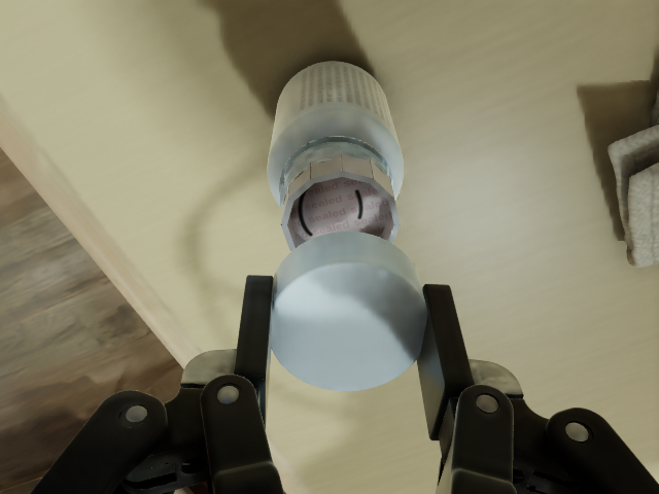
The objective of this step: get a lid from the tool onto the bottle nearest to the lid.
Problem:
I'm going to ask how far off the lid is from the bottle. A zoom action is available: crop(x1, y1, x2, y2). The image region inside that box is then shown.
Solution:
crop(240, 110, 530, 400)
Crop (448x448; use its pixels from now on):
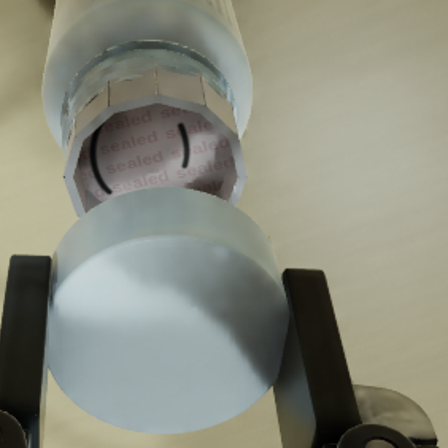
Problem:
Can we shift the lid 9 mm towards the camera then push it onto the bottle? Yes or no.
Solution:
No. Swing the lid's rear end 3° away from the camera, pivoting on its leading end. Then make that move, and push it straight on.
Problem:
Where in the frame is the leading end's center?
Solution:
[163, 287]
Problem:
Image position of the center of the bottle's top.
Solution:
[155, 177]
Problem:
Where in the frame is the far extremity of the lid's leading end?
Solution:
[169, 377]
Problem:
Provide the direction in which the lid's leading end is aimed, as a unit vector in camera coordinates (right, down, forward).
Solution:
[-0.02, -0.50, 0.86]
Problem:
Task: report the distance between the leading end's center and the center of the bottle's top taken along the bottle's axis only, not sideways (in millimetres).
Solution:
26 mm
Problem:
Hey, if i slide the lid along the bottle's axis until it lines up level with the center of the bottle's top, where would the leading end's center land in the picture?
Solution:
[158, 212]
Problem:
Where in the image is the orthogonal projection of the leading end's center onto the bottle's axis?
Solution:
[160, 250]
